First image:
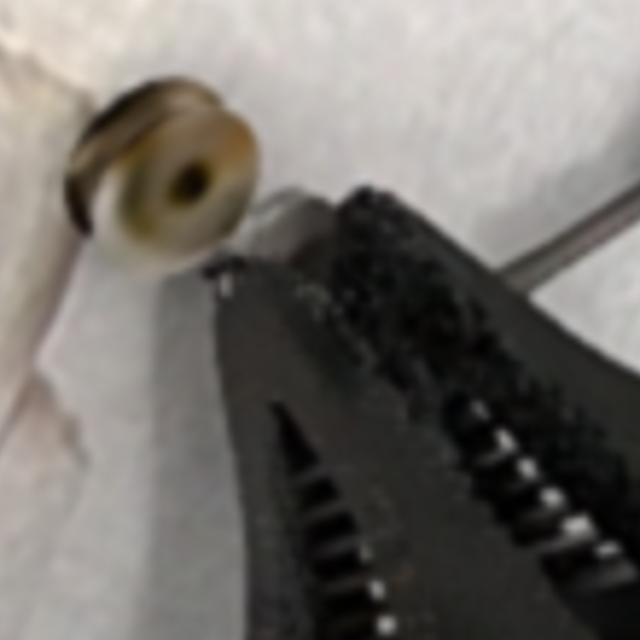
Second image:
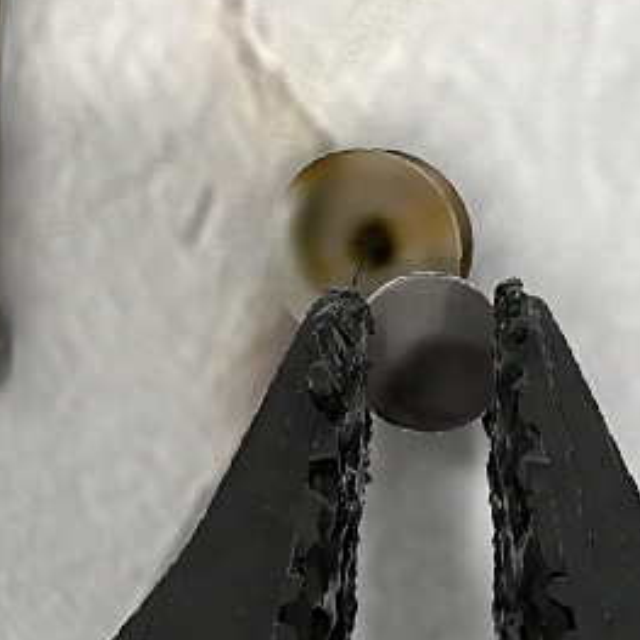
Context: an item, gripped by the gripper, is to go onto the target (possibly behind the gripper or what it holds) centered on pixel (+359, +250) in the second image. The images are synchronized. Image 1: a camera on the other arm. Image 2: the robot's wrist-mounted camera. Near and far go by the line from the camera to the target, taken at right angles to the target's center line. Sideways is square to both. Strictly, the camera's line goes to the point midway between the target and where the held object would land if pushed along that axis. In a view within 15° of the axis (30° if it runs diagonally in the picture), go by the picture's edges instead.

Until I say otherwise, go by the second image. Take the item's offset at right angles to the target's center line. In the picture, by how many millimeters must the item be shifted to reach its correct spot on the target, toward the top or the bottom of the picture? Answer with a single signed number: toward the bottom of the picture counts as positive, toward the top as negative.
-13.4 mm

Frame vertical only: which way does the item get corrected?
Toward the top

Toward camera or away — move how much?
3.1 mm away from the camera.

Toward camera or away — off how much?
3.1 mm toward the camera.

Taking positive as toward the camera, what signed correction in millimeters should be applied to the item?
-3.1 mm

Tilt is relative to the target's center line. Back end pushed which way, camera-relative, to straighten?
Away from the camera.

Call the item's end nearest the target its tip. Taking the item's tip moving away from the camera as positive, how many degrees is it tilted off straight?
12°
